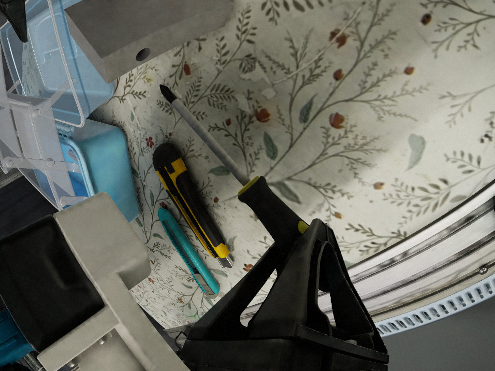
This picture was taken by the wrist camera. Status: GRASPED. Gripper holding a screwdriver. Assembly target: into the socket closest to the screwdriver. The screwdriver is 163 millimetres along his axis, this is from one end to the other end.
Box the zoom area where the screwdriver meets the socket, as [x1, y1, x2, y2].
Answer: [100, 30, 200, 130]
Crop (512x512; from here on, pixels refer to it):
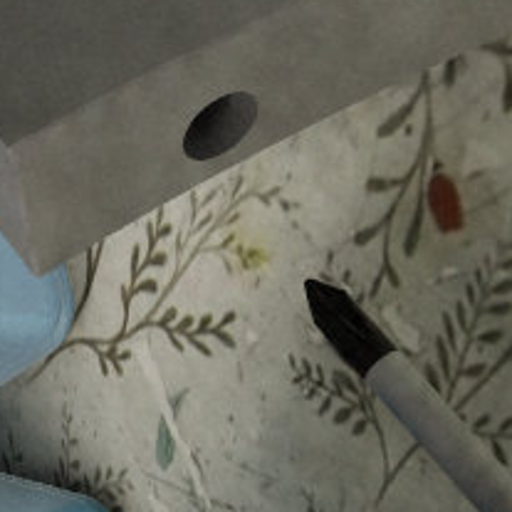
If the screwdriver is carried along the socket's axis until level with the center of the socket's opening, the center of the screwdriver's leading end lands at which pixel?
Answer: (198, 157)
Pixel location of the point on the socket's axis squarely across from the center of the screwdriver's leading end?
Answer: (331, 249)
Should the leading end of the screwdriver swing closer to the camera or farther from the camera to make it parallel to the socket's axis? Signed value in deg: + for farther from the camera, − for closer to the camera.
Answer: 0.6
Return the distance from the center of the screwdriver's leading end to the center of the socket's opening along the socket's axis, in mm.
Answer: 23.6 mm
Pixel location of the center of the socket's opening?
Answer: (220, 126)
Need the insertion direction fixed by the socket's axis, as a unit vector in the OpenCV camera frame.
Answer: [-0.66, -0.75, -0.06]
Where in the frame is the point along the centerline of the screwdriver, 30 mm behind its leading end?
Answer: (468, 464)
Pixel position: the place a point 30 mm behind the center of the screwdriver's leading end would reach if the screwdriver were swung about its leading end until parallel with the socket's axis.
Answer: (468, 463)
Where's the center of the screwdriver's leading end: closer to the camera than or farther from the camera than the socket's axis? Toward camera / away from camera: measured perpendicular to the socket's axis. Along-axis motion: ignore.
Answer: Farther
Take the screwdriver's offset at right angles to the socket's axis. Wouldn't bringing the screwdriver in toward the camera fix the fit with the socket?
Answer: Yes
